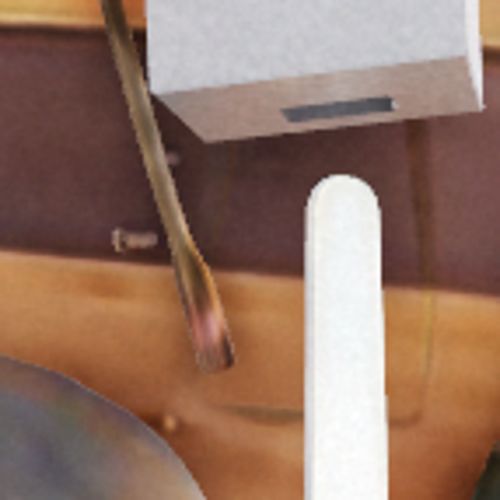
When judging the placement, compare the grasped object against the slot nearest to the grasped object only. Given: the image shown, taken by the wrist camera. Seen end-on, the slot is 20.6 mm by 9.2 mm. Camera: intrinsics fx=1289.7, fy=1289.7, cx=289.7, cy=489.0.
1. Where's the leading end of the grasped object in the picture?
[342, 176]
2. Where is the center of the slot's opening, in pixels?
[338, 109]
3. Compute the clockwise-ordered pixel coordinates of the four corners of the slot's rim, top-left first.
[278, 108], [390, 95], [398, 110], [289, 123]
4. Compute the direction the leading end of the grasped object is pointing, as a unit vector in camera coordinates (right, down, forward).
[-0.02, -1.00, 0.02]
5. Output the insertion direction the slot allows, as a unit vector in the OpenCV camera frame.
[-0.05, -1.00, 0.02]
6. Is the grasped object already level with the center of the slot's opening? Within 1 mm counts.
No
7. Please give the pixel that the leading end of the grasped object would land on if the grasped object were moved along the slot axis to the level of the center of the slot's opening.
[339, 110]
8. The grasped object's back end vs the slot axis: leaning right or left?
Left
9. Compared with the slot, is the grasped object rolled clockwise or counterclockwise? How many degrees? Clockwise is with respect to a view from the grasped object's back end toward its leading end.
Clockwise, 38.8°
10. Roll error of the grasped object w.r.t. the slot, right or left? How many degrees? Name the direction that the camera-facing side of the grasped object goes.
Right, 38.8°
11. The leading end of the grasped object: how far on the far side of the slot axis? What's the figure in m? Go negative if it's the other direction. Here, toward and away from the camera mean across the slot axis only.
0.0003
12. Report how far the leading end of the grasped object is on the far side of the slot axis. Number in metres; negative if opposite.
0.0003
